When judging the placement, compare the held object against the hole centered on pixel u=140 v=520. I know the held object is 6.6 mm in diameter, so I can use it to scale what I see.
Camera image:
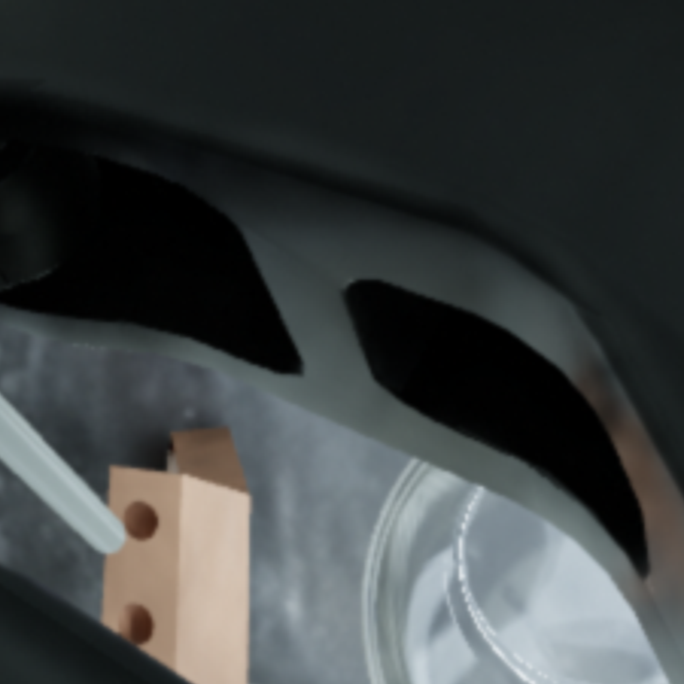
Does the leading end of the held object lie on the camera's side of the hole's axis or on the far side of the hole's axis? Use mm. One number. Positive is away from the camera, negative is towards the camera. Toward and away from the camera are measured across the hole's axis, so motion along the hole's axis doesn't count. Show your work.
Leading end at (107, 534), hole at (140, 520)
Gap along the axis ≈ 27.2 mm
Pushed straight in, it lands at (169, 547)
Its miss has a component of 31.3 px towards the camera
Scale that way ≈ 4.97 px/mm
Offset = 31.3 / 4.97 = 6.3 mm
=> -6.3
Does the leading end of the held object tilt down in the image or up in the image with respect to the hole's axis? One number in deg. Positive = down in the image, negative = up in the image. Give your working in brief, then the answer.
Leading end at (107, 534)
30 mm back along its center line: (54, 481)
If it were straight, that would be at (25, 516)
The difference has a component of 40.5 px up in the image
At about 6.58 px/mm, that's 40.5 / 6.58 = 6.2 mm
Its rear end leans asin(6.2 / 30) = 12° that way, so its leading end points down in the image
=> 12
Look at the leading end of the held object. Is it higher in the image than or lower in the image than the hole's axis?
Lower
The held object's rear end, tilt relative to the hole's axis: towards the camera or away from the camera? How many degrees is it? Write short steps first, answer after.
Leading end at (107, 534)
30 mm back along its center line: (54, 481)
If it were straight, that would be at (25, 516)
The difference has a component of 22.4 px towards the camera
At about 5.63 px/mm, that's 22.4 / 5.63 = 4.0 mm
Its rear end leans asin(4.0 / 30) = 8° that way, so its leading end points away from the camera
=> Towards, 8°
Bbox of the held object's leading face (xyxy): [88, 514, 125, 553]
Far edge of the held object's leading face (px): (89, 529)
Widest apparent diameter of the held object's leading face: 39 px
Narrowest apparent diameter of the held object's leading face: 36 px
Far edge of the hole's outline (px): (123, 516)
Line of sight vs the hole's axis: 24°
